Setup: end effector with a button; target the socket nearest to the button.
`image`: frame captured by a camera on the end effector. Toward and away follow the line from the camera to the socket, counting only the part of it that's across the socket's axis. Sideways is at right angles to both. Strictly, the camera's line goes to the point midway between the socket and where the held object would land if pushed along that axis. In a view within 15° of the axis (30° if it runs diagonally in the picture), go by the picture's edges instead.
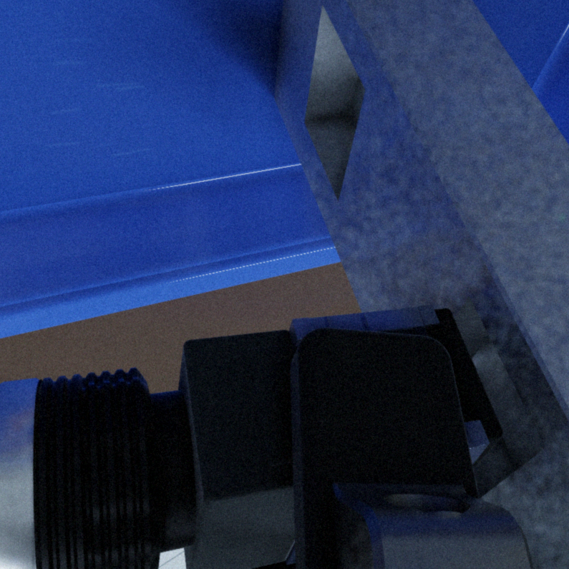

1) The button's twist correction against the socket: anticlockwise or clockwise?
The twist correction is clockwise.
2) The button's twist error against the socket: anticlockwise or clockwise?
The twist error is anticlockwise.
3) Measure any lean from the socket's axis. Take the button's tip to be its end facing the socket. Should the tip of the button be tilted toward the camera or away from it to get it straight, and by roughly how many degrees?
Toward the camera, 5°
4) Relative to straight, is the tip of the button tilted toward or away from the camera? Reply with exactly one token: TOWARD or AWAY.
AWAY
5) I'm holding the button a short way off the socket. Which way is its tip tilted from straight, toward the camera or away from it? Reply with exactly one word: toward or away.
away
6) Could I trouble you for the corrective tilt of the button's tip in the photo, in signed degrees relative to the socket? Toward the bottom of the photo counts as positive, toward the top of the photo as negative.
-8°
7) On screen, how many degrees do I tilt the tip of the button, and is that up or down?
8°, up
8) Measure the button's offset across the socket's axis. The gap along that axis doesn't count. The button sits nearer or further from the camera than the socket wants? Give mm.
Further, 2.4 mm.
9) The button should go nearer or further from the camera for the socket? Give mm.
Nearer, 2.4 mm.
